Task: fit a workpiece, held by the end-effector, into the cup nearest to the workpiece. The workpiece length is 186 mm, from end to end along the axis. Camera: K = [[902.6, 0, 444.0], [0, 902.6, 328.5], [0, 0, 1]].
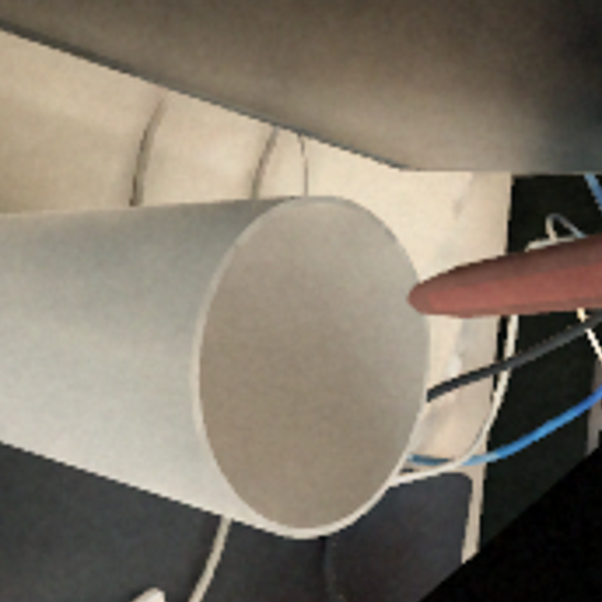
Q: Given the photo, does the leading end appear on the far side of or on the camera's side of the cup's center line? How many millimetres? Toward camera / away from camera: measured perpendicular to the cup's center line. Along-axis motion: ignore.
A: far side, 10 mm
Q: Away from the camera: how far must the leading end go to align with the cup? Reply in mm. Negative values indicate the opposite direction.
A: -10
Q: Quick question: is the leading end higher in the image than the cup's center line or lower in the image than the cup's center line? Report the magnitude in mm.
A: higher, 16 mm
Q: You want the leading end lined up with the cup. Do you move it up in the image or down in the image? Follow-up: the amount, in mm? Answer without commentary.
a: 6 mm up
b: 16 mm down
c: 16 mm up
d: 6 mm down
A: b
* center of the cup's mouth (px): [328, 367]
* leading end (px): [409, 299]
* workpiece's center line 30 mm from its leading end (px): [527, 282]
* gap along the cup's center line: 13 mm
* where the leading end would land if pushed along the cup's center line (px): [365, 297]
